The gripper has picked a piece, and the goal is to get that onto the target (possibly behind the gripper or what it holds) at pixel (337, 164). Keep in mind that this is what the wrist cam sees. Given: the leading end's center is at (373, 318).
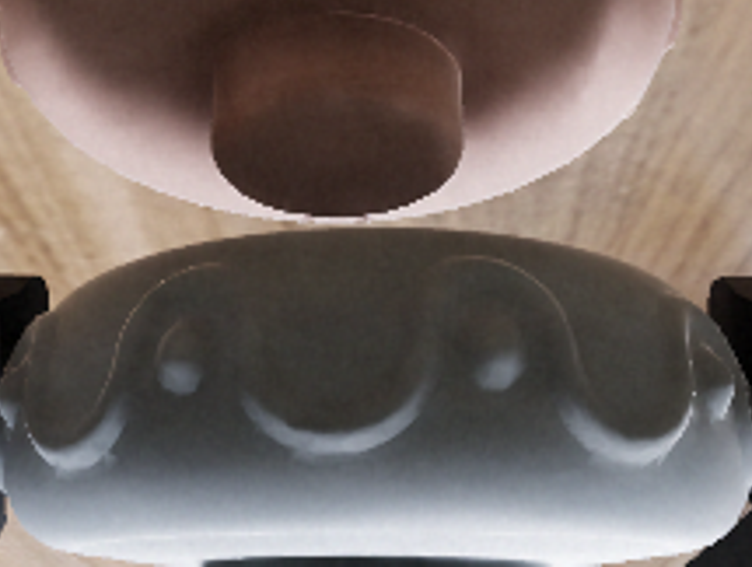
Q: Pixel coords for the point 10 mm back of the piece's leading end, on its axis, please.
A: (374, 446)
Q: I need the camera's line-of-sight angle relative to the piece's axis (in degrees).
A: 76
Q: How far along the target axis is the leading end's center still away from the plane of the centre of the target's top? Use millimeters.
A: 14.4 mm
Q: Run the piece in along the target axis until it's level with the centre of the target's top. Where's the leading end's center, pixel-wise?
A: (369, 173)
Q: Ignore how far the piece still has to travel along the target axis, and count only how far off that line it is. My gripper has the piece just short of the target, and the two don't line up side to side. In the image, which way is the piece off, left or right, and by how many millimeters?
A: Right, 3.2 mm
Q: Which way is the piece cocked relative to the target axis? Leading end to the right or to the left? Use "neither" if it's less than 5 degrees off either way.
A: neither
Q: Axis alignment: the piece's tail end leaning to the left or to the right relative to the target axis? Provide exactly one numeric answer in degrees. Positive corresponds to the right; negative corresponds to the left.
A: -1
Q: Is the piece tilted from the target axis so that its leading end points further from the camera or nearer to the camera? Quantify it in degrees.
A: 7 degrees nearer
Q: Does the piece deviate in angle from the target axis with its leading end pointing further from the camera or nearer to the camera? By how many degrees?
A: 7 degrees nearer
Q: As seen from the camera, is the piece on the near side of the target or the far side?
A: far
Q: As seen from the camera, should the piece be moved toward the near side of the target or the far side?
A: near
